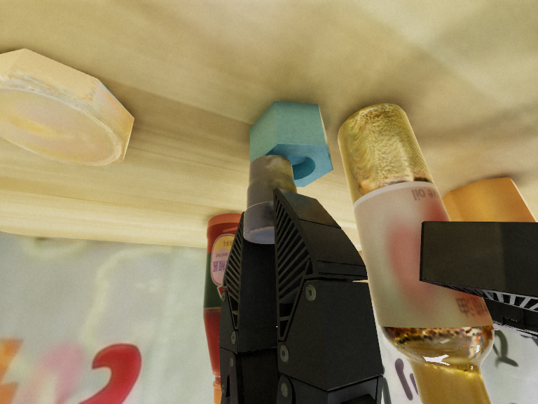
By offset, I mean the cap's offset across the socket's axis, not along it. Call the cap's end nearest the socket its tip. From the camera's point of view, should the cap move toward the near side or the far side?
Toward the far side.
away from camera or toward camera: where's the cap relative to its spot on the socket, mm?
toward camera, 5.0 mm
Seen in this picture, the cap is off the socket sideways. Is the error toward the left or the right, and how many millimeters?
Toward the left, 14.0 mm
